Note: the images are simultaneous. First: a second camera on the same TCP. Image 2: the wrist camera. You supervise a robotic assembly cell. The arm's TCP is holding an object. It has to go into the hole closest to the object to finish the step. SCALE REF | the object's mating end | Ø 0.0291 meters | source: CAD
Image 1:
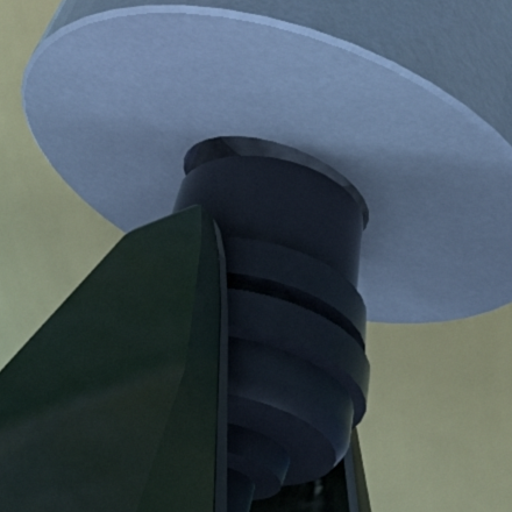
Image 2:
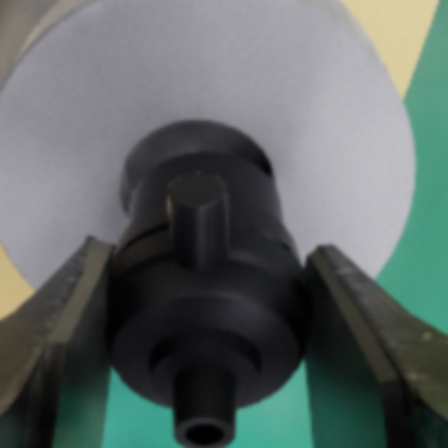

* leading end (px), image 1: (269, 213)
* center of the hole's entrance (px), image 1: (274, 193)
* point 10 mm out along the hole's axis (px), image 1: (254, 248)
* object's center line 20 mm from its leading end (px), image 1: (245, 331)
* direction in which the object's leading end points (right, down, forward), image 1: [0.17, -0.76, 0.63]
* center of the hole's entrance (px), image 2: (197, 190)
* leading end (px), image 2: (206, 212)
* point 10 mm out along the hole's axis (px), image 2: (196, 217)
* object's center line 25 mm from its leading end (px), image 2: (205, 309)
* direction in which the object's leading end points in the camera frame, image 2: [0.06, -0.50, 0.86]
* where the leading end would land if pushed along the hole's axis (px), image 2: (206, 199)
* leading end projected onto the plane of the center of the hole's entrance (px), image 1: (278, 186)
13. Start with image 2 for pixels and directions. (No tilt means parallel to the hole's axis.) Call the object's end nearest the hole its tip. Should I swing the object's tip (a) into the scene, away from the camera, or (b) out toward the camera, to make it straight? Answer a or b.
a
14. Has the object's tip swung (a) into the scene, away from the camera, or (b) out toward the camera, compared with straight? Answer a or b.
b
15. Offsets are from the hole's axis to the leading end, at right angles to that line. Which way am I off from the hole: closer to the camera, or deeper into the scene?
Deeper into the scene.
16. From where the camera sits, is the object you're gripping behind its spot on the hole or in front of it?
Behind
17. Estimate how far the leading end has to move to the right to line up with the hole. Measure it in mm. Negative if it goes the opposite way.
-2
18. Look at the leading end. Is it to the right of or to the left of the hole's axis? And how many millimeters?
2 mm right
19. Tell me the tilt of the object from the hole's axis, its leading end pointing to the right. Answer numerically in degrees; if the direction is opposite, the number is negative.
-1
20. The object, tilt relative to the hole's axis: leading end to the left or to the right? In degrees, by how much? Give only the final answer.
1° left
